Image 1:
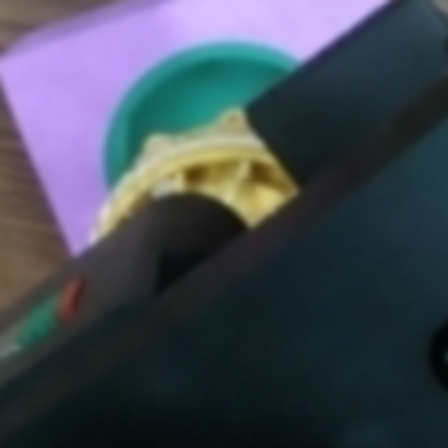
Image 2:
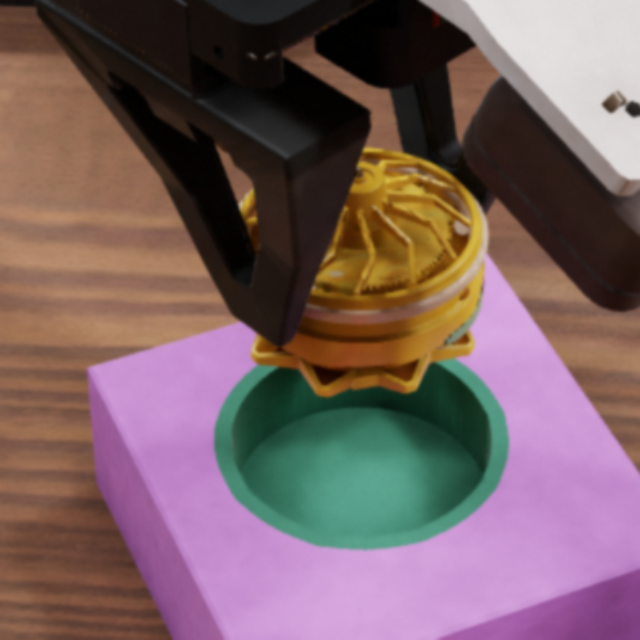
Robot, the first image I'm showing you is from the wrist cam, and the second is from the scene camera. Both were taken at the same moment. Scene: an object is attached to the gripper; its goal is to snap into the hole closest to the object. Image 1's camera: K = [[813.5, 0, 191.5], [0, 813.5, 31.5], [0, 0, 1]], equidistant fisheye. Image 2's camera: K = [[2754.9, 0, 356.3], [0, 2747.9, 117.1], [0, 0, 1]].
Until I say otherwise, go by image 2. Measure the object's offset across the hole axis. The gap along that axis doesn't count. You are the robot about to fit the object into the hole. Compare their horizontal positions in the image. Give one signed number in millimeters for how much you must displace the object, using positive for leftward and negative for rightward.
-0.7 mm

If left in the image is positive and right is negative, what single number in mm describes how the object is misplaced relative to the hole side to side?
+0.7 mm

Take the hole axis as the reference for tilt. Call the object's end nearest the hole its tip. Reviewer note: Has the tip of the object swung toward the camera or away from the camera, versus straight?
The tip has swung 3.0° toward the camera.

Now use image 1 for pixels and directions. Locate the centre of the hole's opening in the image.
(230, 166)

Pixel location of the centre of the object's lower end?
(230, 229)

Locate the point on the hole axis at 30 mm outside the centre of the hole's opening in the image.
(232, 216)

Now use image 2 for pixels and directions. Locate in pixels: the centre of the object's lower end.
(359, 316)

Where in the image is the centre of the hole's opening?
(361, 437)

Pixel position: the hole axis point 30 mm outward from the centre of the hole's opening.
(362, 336)

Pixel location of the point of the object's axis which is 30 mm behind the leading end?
(359, 201)

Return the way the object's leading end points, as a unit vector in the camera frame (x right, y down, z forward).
[0.00, 0.80, 0.60]

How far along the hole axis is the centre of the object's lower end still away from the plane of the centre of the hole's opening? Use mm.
36.1 mm

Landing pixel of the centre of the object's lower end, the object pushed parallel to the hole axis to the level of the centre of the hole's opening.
(358, 439)

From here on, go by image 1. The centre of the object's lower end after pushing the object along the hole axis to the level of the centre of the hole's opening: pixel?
(227, 167)
